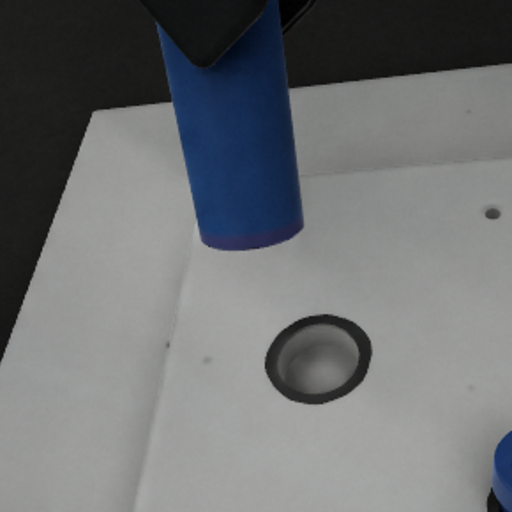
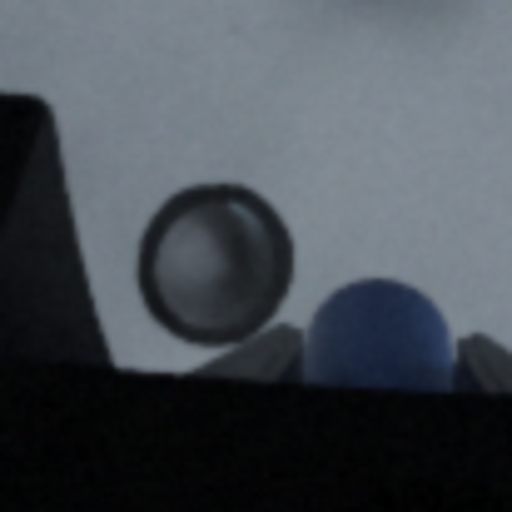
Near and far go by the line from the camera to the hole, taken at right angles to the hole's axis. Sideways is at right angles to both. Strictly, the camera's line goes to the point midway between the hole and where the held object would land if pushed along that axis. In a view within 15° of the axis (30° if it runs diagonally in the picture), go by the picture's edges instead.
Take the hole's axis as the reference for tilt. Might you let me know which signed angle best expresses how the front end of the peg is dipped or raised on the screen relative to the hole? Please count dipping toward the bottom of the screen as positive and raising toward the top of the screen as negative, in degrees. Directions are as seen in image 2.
-16.0°
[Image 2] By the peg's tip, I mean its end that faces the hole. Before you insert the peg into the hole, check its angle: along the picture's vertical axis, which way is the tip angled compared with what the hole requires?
Up
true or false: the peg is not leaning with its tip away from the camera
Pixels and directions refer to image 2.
false
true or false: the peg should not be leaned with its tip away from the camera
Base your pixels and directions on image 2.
true
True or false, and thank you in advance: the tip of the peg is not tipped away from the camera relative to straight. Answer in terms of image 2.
False
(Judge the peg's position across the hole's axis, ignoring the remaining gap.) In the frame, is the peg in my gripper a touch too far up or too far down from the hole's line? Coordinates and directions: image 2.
down
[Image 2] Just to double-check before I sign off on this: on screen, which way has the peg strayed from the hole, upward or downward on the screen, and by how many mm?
Downward, 1 mm
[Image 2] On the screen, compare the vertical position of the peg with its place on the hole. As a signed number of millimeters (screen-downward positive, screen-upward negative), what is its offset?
+1 mm
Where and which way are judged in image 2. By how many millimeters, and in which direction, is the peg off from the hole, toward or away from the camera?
4 mm away from the camera
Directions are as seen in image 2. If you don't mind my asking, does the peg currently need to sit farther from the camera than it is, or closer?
closer
